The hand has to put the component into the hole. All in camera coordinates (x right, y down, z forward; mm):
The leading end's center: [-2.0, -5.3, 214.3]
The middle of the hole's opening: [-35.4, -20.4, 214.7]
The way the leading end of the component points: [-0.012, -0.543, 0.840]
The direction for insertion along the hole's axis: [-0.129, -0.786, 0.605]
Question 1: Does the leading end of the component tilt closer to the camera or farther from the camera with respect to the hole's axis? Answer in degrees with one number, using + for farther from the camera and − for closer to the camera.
+20

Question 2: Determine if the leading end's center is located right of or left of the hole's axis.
right

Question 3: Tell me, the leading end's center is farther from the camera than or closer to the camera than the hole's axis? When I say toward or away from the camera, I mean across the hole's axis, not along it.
farther

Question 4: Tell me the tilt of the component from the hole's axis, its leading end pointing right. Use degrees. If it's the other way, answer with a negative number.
+6
